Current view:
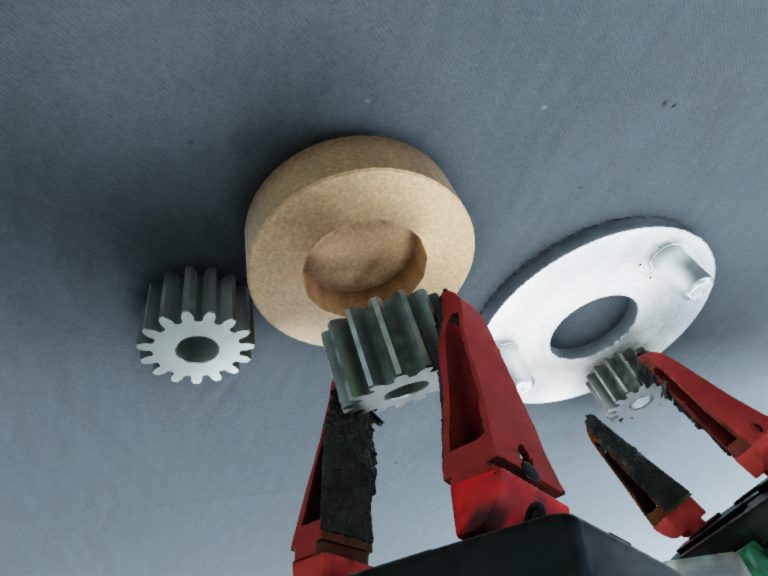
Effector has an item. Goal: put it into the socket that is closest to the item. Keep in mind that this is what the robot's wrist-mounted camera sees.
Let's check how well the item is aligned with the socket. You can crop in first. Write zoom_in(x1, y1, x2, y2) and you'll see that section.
zoom_in(220, 140, 480, 400)
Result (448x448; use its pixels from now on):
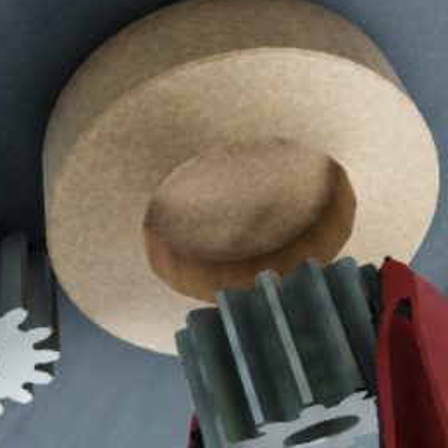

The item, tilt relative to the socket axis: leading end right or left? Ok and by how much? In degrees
2 degrees left

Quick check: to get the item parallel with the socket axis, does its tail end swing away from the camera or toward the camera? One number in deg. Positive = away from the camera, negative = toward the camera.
-21

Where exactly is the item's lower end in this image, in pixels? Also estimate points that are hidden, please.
(278, 310)

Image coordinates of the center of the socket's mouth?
(251, 227)

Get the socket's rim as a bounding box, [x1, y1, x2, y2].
[140, 137, 356, 304]

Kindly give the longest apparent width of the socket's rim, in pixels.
219

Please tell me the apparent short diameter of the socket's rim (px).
162

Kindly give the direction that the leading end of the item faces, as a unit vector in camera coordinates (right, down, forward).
[-0.31, -0.86, 0.41]
